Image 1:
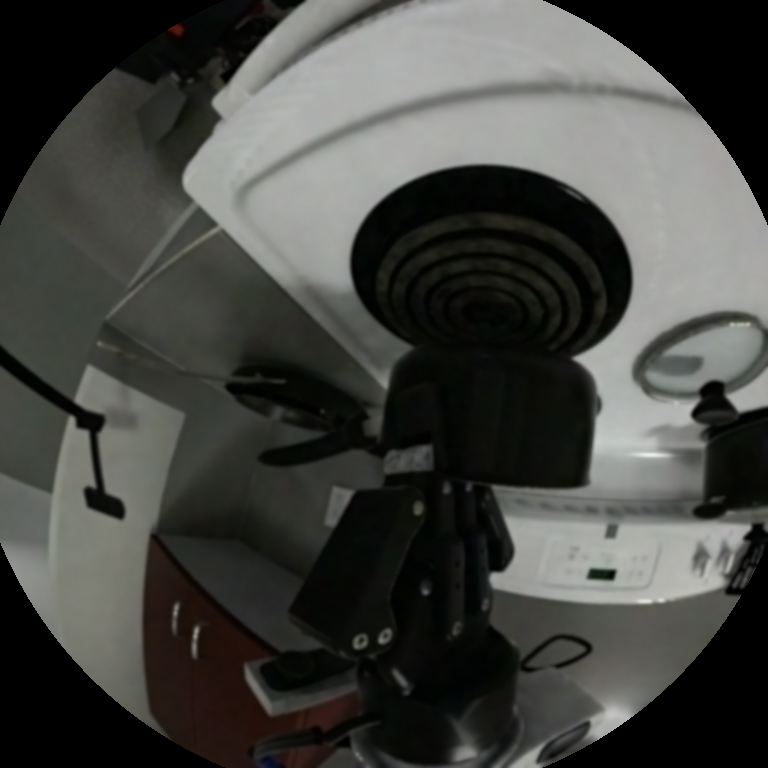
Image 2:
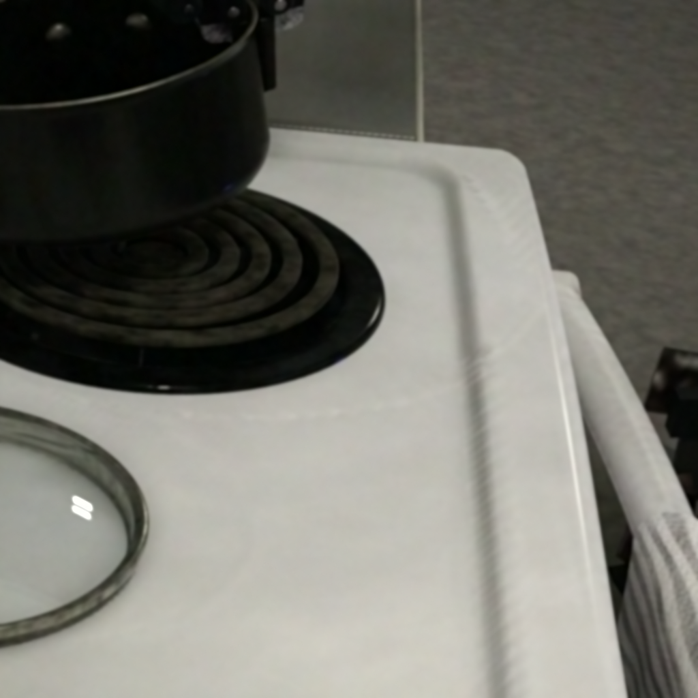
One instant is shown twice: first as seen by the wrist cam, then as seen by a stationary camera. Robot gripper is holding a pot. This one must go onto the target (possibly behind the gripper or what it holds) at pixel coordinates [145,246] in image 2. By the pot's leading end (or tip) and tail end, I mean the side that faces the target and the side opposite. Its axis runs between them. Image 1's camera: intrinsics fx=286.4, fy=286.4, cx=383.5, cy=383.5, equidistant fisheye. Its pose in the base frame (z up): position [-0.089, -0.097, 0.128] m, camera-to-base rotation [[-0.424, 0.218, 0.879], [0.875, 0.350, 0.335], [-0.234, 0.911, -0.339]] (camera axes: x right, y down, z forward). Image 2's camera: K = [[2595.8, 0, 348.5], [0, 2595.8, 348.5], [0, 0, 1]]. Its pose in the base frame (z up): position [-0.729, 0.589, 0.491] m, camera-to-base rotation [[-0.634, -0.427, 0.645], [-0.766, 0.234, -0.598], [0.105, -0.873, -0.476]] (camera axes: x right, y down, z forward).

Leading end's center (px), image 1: (495, 369)
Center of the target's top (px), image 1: (488, 318)
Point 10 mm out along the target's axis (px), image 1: (487, 331)
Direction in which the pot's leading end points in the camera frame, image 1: [0.16, -0.98, 0.13]
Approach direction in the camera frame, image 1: [0.23, -0.91, 0.34]
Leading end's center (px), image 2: (107, 185)
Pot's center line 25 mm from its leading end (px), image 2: (97, 127)
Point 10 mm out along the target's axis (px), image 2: (147, 224)
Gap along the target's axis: 0.0284 m
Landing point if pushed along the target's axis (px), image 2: (103, 247)
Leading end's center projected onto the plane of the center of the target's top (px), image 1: (497, 333)
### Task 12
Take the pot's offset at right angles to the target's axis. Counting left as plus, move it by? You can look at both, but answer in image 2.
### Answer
-17.1 mm
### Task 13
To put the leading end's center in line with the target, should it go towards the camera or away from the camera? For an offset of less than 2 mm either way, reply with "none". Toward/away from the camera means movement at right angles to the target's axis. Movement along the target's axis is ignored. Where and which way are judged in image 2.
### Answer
Away
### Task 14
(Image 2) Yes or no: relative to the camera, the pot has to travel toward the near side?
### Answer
No
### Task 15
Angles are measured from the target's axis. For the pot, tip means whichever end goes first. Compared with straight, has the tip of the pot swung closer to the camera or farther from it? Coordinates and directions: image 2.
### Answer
closer
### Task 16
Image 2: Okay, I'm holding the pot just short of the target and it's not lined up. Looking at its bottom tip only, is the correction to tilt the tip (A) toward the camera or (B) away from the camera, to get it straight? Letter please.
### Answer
B
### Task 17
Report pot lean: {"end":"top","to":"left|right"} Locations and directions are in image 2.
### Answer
{"end":"top","to":"left"}
